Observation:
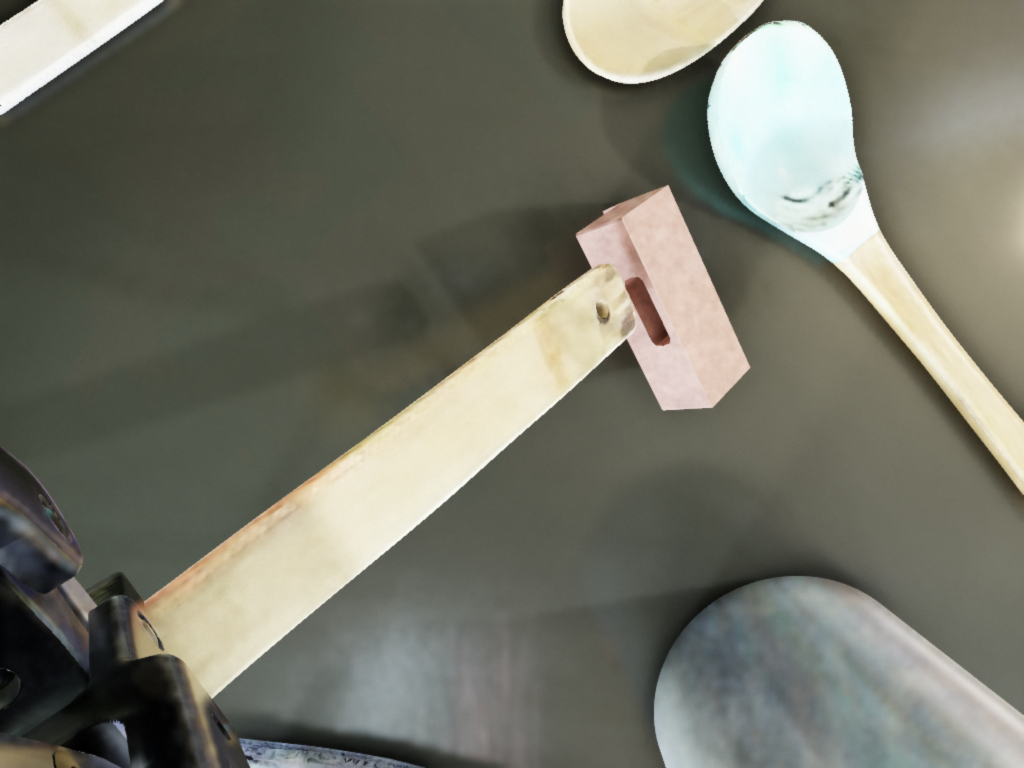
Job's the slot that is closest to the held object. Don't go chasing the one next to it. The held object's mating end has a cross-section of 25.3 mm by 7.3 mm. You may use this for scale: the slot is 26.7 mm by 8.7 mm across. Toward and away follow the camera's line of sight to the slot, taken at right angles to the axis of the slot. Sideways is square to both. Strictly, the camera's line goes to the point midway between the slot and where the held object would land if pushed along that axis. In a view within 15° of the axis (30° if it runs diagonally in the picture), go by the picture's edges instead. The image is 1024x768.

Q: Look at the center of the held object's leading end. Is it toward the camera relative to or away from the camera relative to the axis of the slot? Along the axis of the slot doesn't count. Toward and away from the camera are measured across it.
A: Toward
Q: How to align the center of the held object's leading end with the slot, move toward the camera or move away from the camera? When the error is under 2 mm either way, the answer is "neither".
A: Away
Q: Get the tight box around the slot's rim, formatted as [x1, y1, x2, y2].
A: [621, 275, 673, 347]
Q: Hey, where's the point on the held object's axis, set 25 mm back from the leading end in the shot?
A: (582,325)
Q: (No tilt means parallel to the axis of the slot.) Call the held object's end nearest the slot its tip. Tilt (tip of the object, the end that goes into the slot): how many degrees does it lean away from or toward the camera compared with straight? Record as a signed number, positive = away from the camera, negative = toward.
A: 10°
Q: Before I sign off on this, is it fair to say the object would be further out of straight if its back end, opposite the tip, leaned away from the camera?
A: No
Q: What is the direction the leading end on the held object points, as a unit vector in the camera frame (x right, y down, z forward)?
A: [0.58, -0.47, 0.67]
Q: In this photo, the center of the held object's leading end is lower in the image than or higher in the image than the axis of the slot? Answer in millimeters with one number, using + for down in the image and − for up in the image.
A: -10.1
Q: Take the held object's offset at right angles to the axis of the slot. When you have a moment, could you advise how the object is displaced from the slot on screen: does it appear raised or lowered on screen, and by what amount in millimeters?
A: Raised, 10.1 mm
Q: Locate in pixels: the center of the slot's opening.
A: (647,312)
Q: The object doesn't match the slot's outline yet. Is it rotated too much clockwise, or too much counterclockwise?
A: It's rotated too much clockwise.
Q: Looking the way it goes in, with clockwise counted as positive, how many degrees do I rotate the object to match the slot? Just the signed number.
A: -3
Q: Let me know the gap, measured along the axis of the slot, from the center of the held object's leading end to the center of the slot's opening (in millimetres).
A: 9.2 mm
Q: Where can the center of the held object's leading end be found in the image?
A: (621,294)
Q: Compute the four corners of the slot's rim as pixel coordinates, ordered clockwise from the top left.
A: (621,280), (640,275), (673,344), (654,347)
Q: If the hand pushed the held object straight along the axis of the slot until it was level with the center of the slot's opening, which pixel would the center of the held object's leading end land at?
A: (637,281)
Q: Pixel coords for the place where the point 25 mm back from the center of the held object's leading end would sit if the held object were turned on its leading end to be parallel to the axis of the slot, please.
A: (574,331)
